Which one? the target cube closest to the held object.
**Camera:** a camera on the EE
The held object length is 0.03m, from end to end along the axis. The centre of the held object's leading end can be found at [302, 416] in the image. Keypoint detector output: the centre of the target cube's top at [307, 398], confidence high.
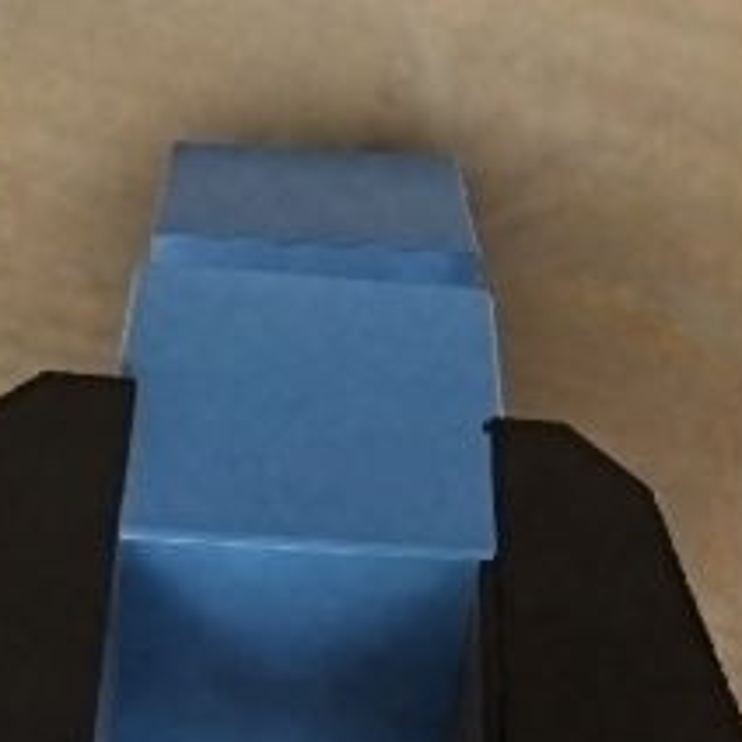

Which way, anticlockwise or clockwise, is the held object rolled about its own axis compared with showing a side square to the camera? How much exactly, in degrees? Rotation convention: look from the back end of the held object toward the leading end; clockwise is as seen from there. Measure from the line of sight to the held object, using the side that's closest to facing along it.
2° clockwise

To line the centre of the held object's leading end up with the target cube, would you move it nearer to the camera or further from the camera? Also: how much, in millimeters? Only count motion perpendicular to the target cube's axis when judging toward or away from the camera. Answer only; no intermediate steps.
6.8 mm further

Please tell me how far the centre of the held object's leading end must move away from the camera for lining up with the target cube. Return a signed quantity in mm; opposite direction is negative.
6.8

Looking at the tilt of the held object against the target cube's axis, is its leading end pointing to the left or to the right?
right

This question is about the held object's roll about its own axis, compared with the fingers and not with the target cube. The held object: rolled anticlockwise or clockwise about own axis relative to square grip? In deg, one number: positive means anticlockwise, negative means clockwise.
0

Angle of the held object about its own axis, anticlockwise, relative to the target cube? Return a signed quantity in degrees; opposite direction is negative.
-1

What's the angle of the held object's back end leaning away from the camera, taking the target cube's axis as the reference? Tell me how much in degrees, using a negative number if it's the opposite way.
14

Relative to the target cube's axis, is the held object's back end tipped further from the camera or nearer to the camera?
further

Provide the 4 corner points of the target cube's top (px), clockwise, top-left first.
[149, 232], [482, 251], [452, 549], [142, 536]

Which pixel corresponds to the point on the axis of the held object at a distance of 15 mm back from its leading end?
[296, 546]

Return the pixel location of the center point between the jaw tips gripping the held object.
[302, 498]

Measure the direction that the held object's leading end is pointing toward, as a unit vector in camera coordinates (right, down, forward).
[-0.01, -0.61, 0.79]

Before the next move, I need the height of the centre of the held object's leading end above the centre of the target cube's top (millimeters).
18.3

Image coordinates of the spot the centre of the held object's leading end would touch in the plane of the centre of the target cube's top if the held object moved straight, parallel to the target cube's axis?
[302, 328]

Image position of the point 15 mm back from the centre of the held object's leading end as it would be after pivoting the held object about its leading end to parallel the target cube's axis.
[302, 505]
